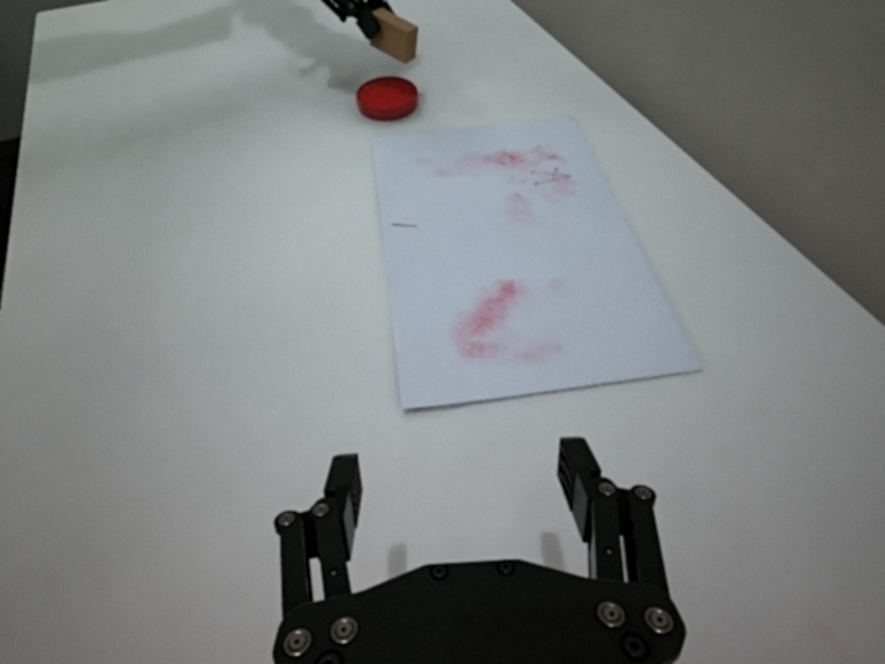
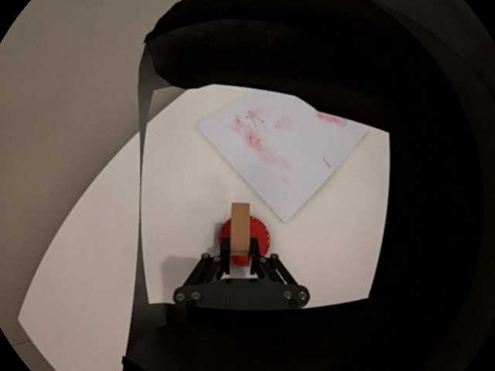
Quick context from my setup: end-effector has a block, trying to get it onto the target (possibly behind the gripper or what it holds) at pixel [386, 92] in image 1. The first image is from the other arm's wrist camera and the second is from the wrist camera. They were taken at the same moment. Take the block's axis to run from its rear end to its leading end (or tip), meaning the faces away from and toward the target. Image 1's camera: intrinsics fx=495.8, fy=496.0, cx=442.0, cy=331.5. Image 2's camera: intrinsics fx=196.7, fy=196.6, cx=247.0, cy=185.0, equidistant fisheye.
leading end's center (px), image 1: (392,51)
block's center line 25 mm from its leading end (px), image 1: (394,24)
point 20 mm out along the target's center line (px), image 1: (384,73)
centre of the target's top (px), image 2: (245,240)
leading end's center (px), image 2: (238,234)
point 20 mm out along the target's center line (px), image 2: (247,238)
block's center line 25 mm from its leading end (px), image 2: (240,227)
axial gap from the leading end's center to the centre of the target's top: 36.5 mm
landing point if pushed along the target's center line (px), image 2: (234,237)
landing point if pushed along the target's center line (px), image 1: (396,88)
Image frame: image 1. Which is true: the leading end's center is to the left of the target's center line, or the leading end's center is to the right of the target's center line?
right
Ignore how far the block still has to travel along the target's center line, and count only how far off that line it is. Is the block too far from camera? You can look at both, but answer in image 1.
Yes
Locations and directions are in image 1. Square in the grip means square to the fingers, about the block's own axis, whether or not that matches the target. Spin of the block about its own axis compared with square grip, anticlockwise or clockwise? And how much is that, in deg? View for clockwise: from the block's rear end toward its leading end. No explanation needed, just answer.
clockwise, 0.9 degrees
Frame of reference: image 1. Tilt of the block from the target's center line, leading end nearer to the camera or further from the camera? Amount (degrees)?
further, 1.3 degrees
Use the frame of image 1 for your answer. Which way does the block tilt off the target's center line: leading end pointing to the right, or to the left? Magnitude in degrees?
left, 9.5 degrees
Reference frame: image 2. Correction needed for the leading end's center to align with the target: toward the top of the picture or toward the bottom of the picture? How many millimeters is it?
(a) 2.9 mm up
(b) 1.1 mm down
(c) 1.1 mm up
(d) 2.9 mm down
d
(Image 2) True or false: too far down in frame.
False
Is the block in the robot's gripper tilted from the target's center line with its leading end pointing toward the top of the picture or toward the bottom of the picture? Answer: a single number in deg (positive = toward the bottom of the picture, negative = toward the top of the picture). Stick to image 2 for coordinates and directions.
8.0
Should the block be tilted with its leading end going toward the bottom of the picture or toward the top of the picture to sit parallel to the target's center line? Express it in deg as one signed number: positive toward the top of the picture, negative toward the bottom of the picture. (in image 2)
8.0
